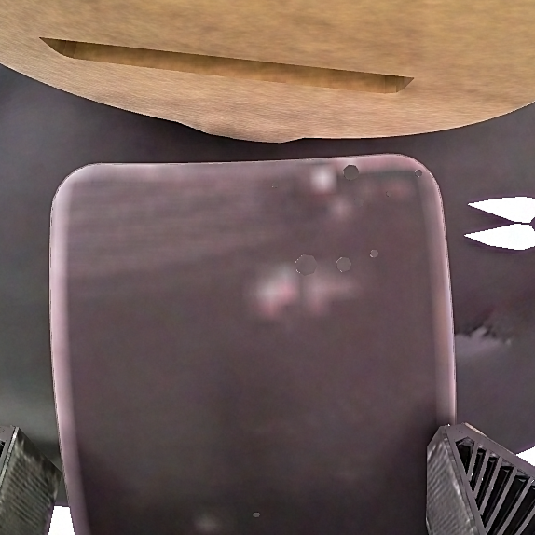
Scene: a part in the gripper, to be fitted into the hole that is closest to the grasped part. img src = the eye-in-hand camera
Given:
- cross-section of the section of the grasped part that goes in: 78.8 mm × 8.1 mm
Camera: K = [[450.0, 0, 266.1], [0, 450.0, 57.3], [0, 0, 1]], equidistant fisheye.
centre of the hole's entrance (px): (217, 66)
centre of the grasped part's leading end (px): (244, 165)
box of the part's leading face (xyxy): [79, 151, 412, 169]
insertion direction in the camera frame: [0.12, -0.93, 0.34]
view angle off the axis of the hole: 72.0°
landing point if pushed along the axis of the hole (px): (257, 68)

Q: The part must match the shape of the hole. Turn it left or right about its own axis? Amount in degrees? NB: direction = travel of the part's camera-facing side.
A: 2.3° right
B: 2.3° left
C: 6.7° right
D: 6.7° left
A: B

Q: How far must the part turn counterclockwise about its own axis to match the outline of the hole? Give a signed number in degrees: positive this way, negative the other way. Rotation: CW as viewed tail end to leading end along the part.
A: 2.3

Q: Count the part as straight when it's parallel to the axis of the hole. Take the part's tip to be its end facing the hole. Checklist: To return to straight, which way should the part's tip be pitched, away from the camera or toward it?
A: The tip should be pitched 5.5° toward the camera.

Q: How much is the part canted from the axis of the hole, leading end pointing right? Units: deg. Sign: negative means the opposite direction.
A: -9.0

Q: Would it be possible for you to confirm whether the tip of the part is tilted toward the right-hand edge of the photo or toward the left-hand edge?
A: It is tilted toward the left-hand edge.

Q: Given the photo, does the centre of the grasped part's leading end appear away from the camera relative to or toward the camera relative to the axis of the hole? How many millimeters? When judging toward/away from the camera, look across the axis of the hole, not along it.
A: toward, 3.2 mm

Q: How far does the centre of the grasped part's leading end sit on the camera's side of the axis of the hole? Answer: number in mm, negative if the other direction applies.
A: 3.2
